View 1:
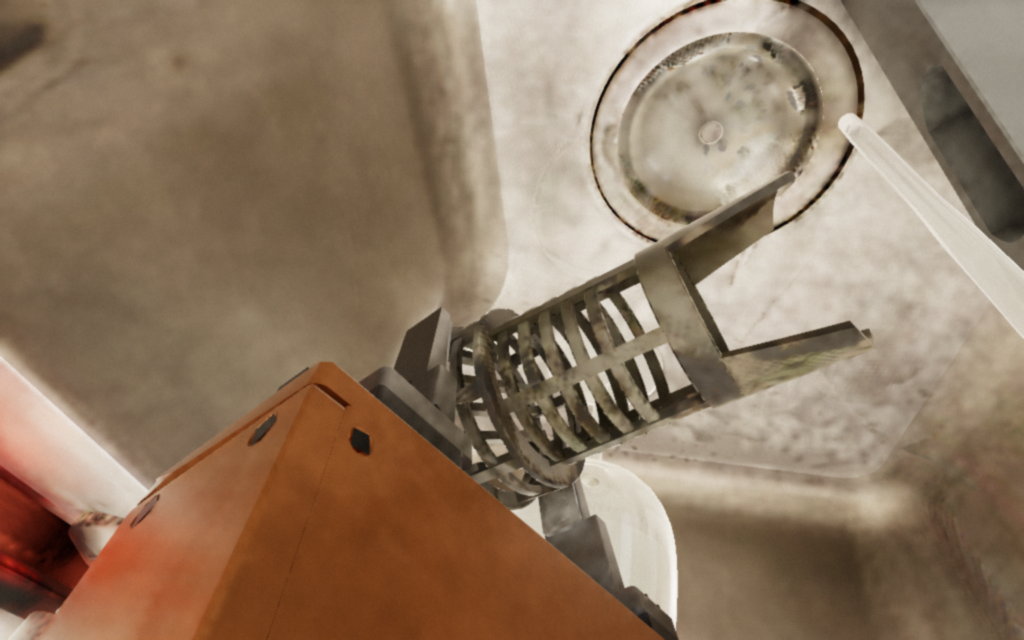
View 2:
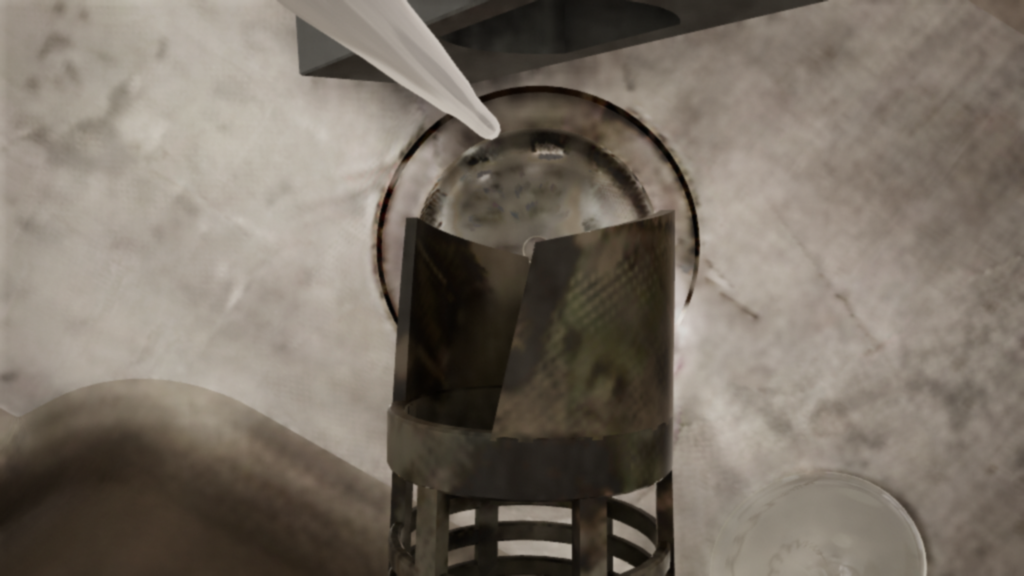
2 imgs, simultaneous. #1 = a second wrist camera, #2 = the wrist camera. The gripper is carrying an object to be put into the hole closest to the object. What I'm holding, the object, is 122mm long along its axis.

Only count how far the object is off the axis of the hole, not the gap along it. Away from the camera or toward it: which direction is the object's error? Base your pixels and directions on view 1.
Toward the camera.
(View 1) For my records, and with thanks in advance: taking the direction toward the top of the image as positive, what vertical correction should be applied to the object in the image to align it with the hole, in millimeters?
+12 mm
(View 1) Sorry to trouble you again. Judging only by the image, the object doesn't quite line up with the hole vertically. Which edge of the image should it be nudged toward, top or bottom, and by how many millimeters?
Top, 12 mm
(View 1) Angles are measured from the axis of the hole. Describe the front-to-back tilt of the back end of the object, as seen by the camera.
Leaning toward the camera
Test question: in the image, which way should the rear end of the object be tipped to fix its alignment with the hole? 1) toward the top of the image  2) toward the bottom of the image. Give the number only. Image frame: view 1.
1
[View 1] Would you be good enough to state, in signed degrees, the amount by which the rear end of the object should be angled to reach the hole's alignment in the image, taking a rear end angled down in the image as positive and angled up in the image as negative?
-4.4°
